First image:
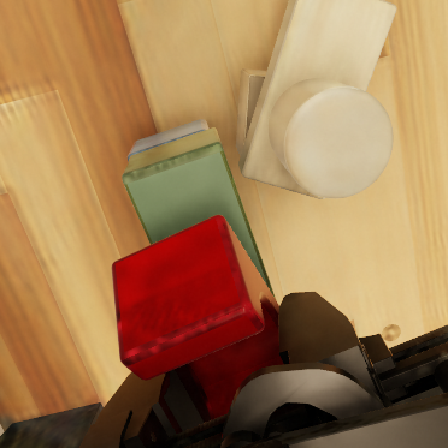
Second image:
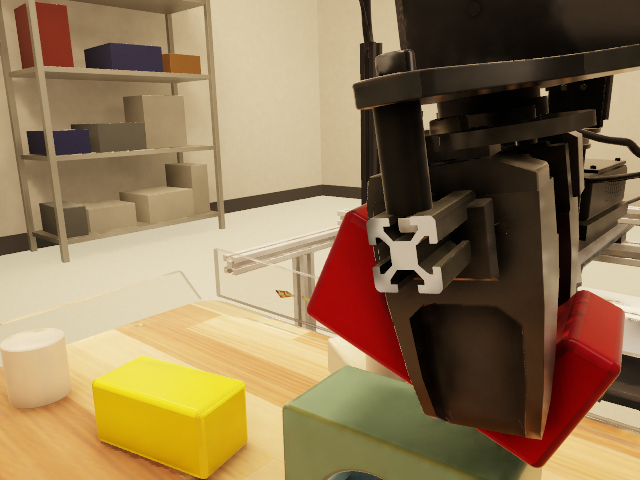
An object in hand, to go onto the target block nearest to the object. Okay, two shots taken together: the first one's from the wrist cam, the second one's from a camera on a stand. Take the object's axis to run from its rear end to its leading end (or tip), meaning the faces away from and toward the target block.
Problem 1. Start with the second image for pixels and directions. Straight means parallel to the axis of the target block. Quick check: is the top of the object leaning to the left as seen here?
No.
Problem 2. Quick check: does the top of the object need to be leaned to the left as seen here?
Yes.
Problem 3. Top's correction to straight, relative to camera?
12° away from the camera.
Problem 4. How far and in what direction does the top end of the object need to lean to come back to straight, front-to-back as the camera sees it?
12° away from the camera
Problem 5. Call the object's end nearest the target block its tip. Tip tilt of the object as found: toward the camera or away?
As found, the tip is tilted 12° away from the camera.
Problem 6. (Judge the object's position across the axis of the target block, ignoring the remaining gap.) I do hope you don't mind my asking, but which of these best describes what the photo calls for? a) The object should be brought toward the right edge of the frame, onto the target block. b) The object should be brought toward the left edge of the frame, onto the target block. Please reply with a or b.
b
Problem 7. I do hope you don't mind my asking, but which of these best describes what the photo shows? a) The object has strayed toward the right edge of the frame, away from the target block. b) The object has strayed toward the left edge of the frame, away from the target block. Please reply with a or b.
a
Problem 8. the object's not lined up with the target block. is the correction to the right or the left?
to the left
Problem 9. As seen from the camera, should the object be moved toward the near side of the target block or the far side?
far
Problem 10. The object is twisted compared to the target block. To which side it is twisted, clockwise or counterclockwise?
Counterclockwise
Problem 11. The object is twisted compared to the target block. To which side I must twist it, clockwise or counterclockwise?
Clockwise
